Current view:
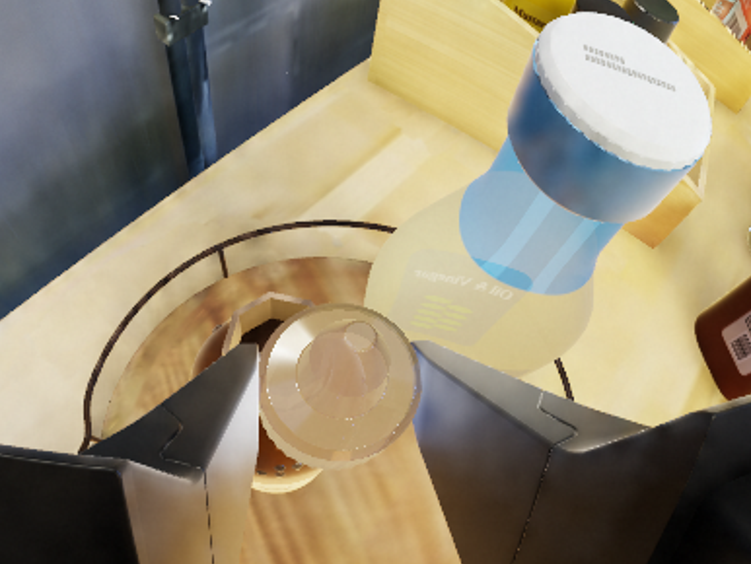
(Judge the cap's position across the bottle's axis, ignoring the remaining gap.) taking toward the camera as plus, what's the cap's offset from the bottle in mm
+11.1 mm
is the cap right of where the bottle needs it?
yes
